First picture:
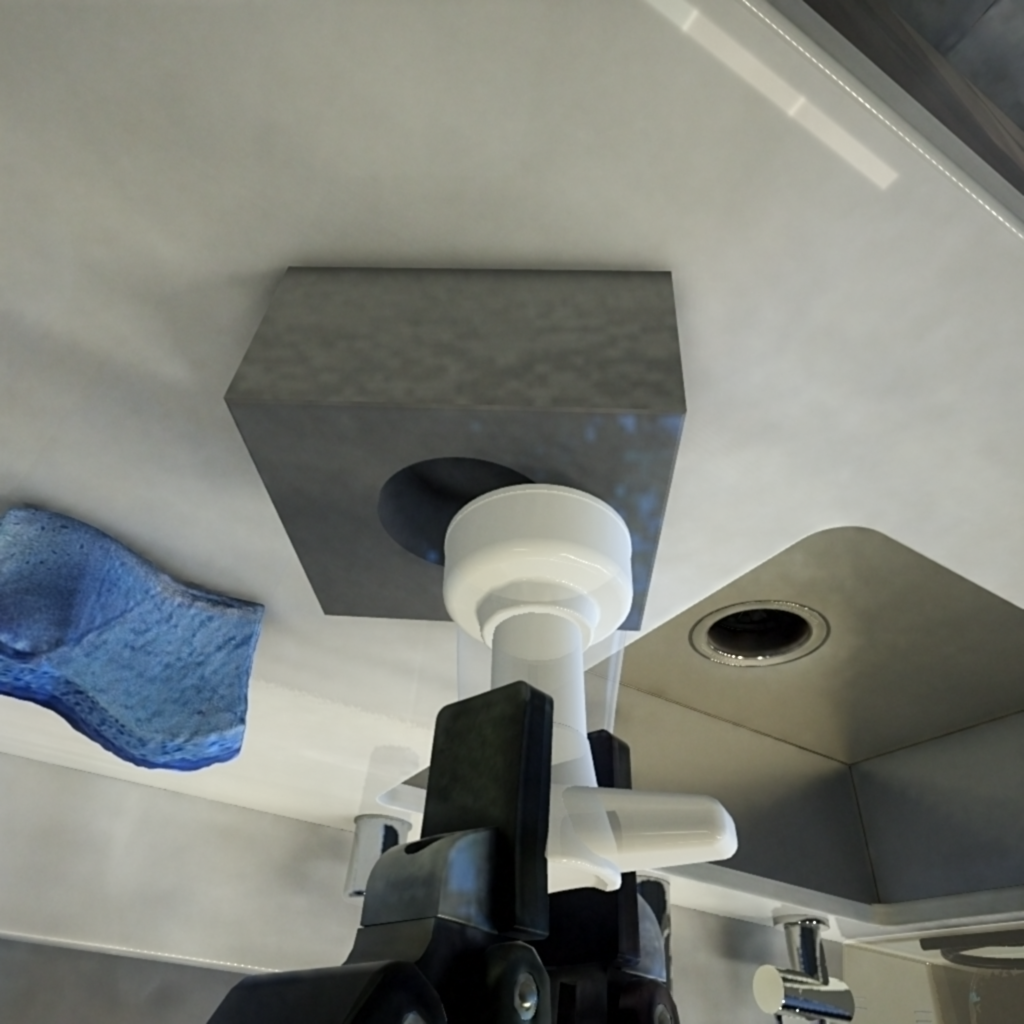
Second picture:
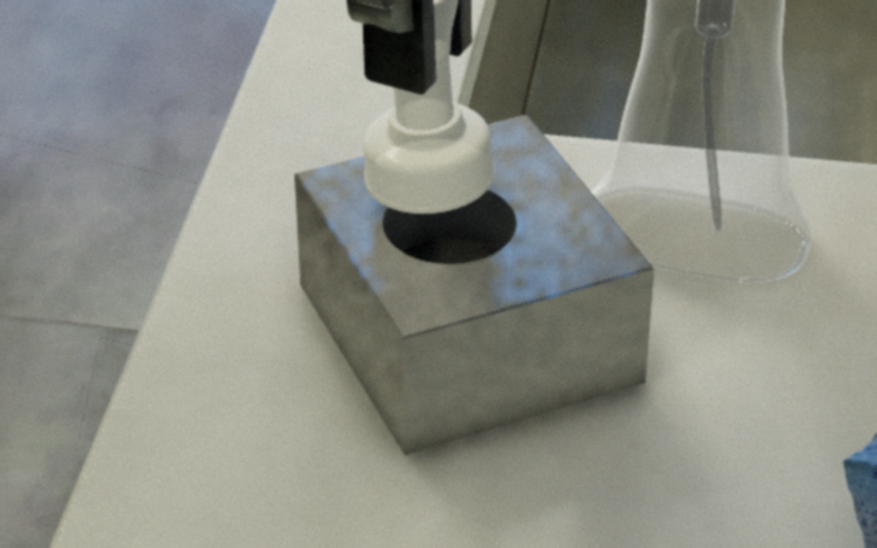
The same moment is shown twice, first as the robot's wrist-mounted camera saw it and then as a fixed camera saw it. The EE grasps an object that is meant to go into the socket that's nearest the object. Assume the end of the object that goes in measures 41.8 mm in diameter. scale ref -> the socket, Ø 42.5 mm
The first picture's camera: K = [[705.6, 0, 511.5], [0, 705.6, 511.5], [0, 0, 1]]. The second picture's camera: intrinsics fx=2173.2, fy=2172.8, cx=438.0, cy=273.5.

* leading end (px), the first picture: [537, 547]
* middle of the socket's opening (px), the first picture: [467, 519]
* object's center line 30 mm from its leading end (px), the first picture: [536, 665]
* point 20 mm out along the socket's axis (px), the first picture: [456, 592]
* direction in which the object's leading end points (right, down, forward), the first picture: [0.03, -0.74, 0.67]
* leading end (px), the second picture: [429, 175]
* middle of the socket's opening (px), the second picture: [449, 222]
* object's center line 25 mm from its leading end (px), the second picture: [424, 110]
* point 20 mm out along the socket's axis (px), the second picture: [449, 171]
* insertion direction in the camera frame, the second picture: [0.00, 0.78, 0.63]
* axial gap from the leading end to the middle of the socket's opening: 6.9 mm
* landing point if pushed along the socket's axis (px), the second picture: [430, 192]
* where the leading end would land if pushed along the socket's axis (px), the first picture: [539, 523]
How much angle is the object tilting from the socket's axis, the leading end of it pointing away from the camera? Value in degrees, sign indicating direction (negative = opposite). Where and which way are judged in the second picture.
-1
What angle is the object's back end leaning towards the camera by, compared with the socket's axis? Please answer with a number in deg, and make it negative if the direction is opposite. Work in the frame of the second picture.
-1
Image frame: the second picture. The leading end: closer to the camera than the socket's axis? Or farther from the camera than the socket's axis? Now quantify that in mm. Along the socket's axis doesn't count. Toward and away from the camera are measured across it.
farther, 15.6 mm
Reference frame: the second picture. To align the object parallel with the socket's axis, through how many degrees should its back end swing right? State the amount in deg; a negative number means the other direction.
4
